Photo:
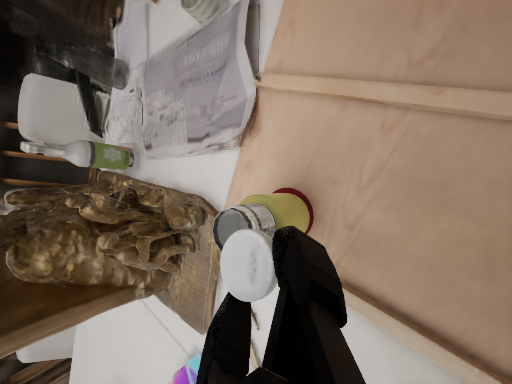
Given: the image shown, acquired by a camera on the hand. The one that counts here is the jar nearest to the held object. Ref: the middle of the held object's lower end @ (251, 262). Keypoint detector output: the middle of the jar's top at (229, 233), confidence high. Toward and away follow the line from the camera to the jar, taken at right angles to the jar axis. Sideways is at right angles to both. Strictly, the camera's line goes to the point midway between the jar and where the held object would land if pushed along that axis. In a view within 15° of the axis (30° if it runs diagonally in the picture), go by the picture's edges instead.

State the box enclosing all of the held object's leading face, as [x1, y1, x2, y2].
[227, 228, 280, 299]
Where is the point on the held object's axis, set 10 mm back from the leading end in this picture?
(244, 263)
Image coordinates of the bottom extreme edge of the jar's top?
(238, 257)
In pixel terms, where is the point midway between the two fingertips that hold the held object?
(260, 254)
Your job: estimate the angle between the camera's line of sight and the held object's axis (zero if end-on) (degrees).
38°
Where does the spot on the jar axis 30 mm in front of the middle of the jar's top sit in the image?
(209, 238)
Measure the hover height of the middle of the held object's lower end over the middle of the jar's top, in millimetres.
19.0 mm
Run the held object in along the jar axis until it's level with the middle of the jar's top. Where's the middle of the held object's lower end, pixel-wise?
(262, 256)
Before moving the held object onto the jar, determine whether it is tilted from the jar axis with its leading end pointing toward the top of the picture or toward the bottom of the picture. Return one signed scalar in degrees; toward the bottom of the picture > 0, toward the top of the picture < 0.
13
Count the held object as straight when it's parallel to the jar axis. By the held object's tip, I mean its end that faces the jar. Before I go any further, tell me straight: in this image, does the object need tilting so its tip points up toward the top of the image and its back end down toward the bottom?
Yes
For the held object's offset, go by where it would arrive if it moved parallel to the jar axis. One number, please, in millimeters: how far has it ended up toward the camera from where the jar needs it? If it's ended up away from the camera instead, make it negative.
+29.6 mm
